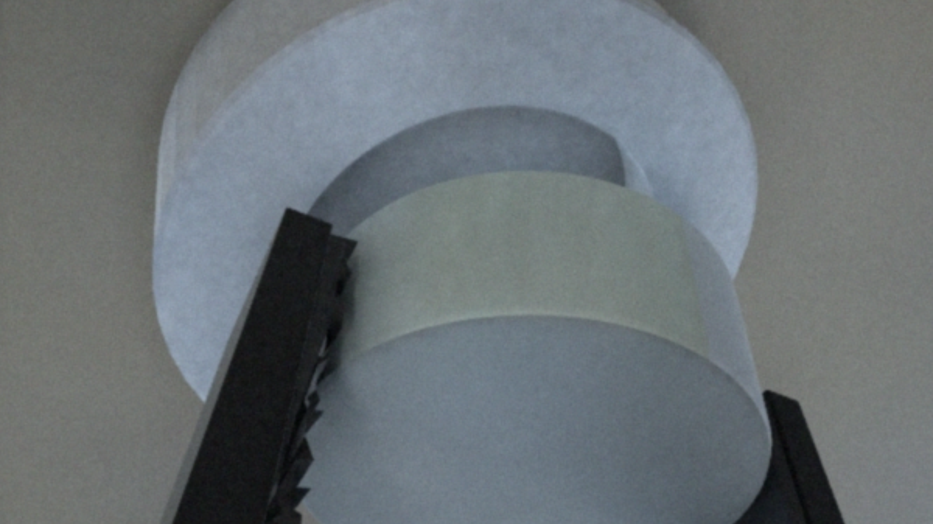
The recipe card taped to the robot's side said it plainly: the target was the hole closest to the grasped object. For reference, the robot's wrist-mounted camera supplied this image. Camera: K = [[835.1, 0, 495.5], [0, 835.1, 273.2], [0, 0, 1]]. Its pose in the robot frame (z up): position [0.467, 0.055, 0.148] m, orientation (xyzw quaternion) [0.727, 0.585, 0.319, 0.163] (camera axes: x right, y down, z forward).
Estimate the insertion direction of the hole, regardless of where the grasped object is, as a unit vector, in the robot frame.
[0.00, 0.00, -1.00]

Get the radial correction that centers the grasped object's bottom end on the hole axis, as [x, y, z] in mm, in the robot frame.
[3.1, -2.2, 0.0]

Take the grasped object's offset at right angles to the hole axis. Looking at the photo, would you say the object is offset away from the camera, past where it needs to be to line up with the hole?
No

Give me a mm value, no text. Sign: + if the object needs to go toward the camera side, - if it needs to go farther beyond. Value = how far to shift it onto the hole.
-2.7

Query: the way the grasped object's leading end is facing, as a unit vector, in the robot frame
[-0.04, 0.29, -0.96]

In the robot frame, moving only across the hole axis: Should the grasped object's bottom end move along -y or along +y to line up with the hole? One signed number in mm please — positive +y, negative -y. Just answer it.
-2.2

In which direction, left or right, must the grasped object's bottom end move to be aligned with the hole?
Left

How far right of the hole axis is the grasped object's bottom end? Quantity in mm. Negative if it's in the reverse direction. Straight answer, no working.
2.7
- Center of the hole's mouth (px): (480,279)
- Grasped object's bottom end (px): (523,338)
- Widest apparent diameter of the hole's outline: 387 px
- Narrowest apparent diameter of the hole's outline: 291 px
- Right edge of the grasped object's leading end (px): (736,297)
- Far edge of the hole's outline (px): (530,392)
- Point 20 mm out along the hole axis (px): (511,353)
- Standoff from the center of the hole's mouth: 20.5 mm
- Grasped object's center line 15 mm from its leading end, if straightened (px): (552,404)
